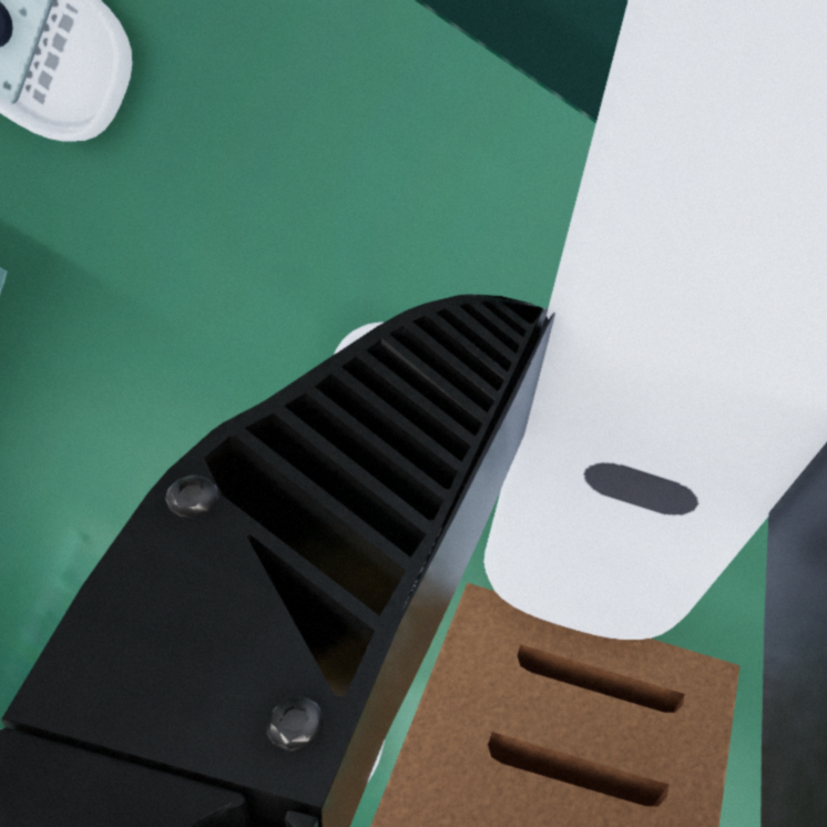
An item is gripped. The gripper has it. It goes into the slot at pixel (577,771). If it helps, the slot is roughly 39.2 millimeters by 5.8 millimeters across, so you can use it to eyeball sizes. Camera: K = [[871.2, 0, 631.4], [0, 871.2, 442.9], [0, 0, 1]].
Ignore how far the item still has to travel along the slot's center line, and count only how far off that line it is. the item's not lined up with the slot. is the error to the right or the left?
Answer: to the left
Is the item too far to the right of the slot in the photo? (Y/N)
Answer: N
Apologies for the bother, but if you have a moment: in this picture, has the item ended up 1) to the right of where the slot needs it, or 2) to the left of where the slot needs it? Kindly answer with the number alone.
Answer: 2
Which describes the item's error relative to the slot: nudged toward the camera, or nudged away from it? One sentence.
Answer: It's nudged away from the camera.
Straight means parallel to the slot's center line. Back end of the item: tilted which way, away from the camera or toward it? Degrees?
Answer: Toward the camera, 7°
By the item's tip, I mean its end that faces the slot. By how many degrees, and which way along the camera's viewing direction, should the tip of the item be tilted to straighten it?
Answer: 7° toward the camera
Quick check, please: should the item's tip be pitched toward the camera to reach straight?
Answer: Yes
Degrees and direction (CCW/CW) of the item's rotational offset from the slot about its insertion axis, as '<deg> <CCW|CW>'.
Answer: 2 CCW
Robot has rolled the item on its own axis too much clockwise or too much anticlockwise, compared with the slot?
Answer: anticlockwise
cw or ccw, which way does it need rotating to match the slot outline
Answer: cw
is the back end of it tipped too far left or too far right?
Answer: right
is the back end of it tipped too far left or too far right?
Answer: right
